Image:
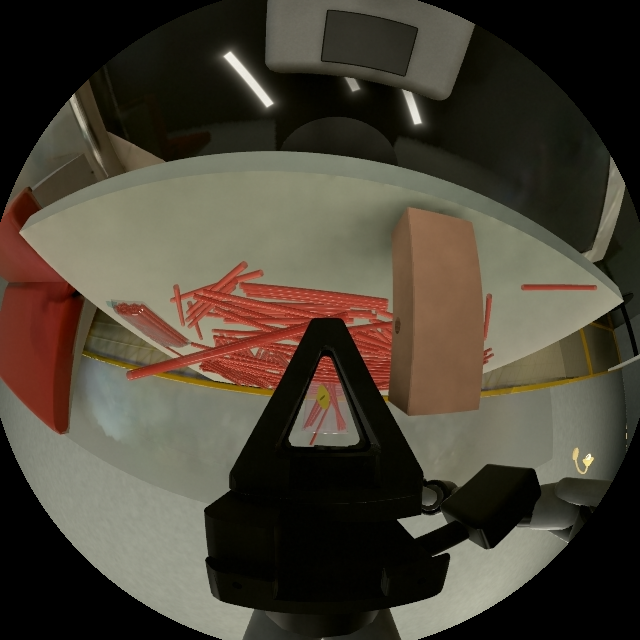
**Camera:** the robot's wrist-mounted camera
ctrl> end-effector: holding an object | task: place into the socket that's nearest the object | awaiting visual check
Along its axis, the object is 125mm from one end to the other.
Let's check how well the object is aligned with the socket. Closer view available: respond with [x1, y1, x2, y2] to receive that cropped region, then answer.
[290, 260, 430, 400]
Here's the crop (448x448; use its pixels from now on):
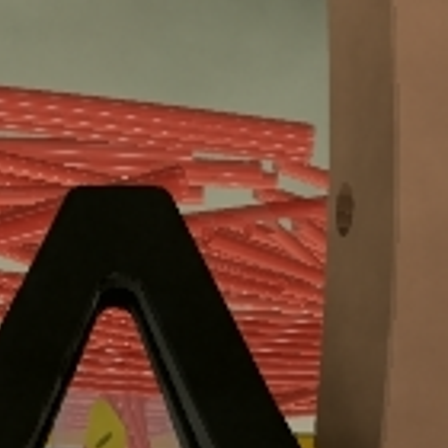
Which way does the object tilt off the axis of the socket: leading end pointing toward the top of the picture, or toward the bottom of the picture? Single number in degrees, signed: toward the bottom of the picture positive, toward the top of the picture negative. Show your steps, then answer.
Leading end at x=182, y=181
20 mm back along its center line: x=56, y=216
If it were straight, that would be at x=51, y=172
The difference has a component of 42.8 px toward the bottom of the picture
At about 6.67 px/mm, that's 42.8 / 6.67 = 6.4 mm
Its back end leans asin(6.4 / 20) = 19° that way, so its leading end points toward the top of the picture
=> -19
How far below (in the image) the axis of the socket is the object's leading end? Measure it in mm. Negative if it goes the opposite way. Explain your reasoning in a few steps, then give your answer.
Leading end at x=182, y=181, socket at x=344, y=209
Gap along the axis ≈ 25.5 mm
Pushed straight in, it lands at x=341, y=191
Its miss has a component of 17.3 px toward the top of the picture
Scale that way ≈ 6.41 px/mm
Offset = 17.3 / 6.41 = 2.7 mm
=> -2.7
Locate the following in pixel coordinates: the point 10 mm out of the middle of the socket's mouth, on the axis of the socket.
x=283, y=205
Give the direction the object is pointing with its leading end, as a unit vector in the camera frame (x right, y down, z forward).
[0.96, -0.26, 0.13]
